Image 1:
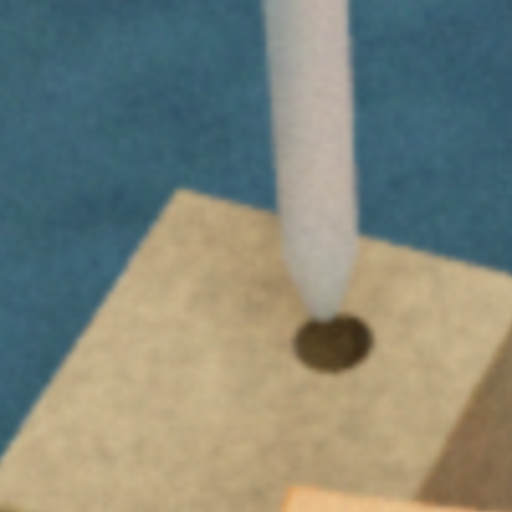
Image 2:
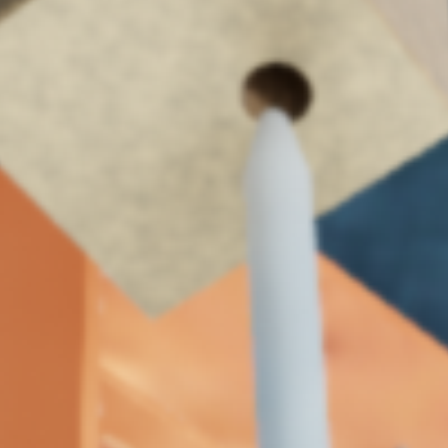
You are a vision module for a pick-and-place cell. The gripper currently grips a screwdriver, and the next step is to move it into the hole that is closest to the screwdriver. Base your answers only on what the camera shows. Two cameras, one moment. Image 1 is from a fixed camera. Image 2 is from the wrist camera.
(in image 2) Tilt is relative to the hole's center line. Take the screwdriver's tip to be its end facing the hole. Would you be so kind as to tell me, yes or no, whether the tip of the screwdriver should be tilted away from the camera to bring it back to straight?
Yes
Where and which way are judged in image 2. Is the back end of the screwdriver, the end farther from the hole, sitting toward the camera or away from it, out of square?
Away from it
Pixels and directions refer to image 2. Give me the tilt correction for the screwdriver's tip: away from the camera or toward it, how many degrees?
Away from the camera, 5°
